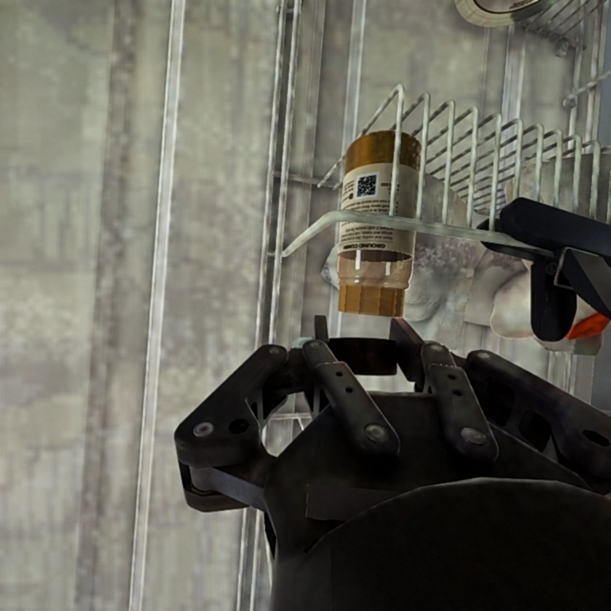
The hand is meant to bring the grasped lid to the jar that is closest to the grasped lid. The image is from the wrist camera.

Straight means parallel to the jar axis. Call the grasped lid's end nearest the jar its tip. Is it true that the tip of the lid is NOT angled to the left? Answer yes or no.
no
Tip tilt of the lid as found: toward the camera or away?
As found, the tip is tilted 13° away from the camera.
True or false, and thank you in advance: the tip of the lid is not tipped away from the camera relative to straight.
False
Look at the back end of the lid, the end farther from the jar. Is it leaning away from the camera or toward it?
Toward it
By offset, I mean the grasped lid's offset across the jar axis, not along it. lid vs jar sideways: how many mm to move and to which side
5 mm, right
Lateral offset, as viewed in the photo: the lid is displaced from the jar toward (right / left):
Left
